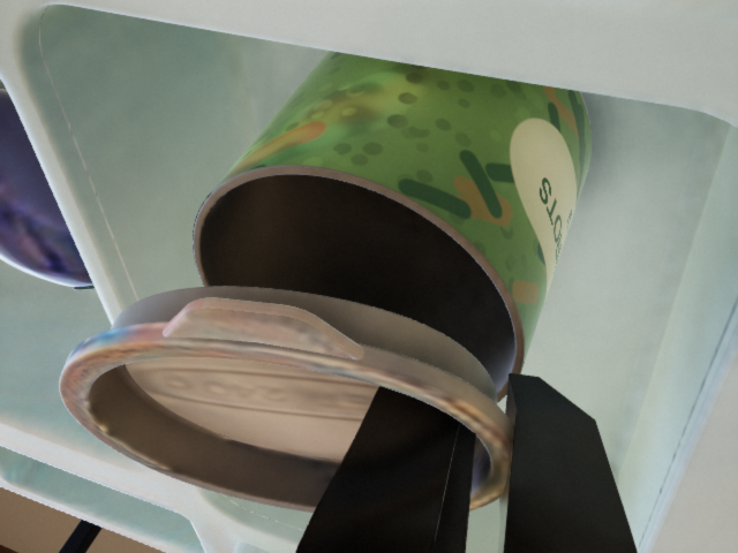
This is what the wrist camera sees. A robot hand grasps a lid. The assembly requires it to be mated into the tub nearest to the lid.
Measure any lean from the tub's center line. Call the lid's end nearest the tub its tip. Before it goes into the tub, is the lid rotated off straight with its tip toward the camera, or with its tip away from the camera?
It's rotated with its tip toward the camera.

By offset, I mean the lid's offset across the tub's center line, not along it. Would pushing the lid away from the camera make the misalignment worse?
No

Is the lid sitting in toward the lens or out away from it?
in

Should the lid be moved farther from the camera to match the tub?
Yes

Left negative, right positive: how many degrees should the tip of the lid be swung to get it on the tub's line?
16°
